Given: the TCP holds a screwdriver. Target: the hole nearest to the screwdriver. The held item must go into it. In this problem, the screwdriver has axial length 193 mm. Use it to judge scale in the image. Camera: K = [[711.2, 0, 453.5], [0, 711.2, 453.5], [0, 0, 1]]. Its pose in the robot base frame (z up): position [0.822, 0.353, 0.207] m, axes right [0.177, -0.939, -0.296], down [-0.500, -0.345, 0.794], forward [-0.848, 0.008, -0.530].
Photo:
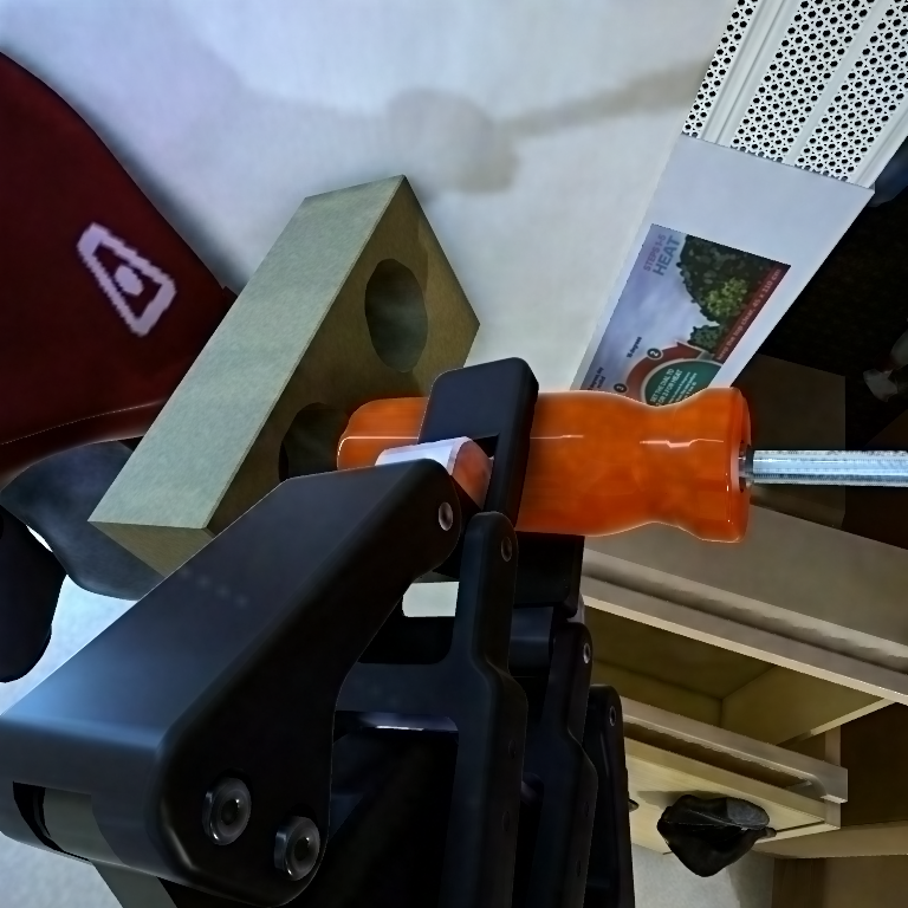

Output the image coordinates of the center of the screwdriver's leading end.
[365, 460]
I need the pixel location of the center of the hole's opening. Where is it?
[324, 467]
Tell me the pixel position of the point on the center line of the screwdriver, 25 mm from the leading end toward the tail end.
[455, 461]
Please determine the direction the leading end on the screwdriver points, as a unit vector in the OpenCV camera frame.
[-0.87, -0.01, 0.50]
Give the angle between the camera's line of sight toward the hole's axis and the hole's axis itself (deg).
50
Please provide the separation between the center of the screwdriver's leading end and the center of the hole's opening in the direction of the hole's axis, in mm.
6.2
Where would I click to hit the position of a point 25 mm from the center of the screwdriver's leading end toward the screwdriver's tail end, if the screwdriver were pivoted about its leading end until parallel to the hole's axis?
[455, 460]
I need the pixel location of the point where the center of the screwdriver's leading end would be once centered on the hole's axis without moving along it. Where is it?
[344, 467]
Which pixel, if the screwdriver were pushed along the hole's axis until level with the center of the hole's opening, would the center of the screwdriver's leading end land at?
[345, 460]
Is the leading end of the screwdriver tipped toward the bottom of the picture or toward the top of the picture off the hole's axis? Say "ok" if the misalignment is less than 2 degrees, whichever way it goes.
ok
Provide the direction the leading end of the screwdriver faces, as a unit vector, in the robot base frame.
[-0.57, 0.82, -0.01]
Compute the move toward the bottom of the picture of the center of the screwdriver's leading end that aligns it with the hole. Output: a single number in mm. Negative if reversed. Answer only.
1.7
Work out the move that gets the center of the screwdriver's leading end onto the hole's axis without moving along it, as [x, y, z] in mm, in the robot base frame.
[4.5, 3.2, 6.2]
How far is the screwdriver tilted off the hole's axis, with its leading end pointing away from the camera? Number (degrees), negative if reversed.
0
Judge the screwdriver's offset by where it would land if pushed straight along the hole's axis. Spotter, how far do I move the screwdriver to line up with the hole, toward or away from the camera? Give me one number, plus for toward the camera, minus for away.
+8.1 mm
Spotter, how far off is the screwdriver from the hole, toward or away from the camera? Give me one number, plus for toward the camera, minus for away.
-8.1 mm
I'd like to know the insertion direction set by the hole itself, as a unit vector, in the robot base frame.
[-0.57, 0.82, 0.00]
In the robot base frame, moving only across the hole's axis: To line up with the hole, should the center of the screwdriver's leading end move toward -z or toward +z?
+z
